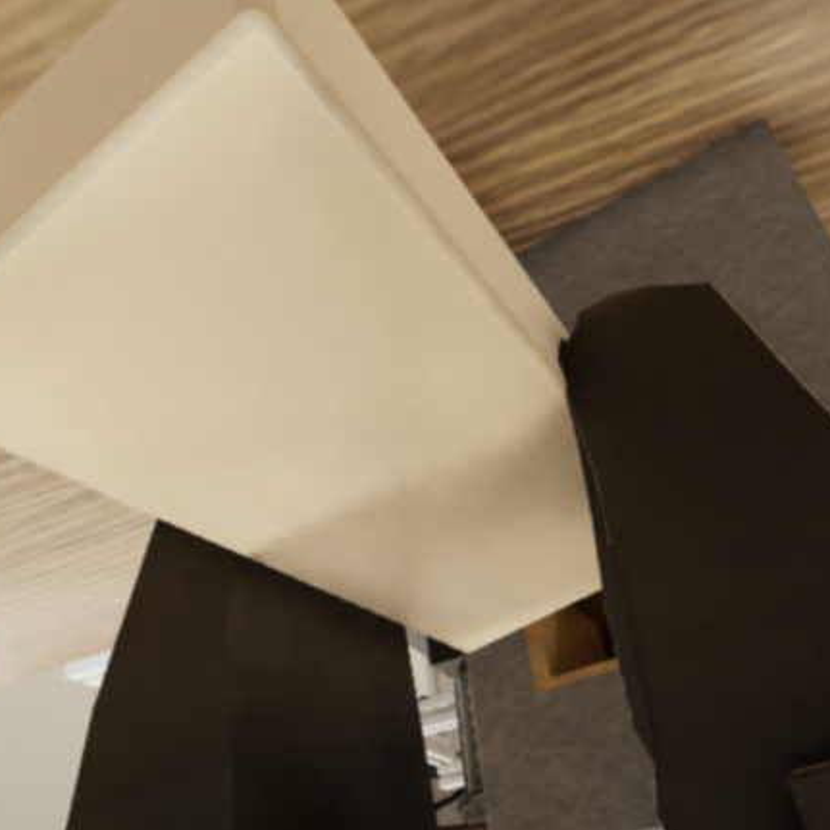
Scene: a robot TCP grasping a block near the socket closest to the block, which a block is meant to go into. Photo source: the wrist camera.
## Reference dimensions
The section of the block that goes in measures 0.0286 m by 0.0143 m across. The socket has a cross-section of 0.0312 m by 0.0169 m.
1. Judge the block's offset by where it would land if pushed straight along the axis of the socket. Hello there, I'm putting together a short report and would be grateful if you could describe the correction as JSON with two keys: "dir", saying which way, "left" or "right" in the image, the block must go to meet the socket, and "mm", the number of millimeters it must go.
{"dir": "left", "mm": 1.2}

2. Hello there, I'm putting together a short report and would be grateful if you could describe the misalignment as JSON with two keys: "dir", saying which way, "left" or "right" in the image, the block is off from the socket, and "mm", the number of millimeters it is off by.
{"dir": "right", "mm": 1.2}

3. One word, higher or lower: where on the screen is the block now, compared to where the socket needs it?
lower

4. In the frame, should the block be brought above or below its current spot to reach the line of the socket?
Above

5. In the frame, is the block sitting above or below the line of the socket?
Below

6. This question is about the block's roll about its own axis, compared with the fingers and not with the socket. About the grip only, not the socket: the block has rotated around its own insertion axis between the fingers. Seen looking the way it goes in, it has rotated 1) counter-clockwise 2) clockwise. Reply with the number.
1

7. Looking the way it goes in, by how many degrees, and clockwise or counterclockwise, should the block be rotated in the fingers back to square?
It should be rotated 7° clockwise back to square.

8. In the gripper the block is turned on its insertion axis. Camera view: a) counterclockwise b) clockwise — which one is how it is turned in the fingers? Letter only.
a

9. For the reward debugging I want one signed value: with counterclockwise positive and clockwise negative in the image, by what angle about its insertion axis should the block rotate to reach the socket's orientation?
-8°

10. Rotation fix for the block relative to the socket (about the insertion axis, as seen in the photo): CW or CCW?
CW
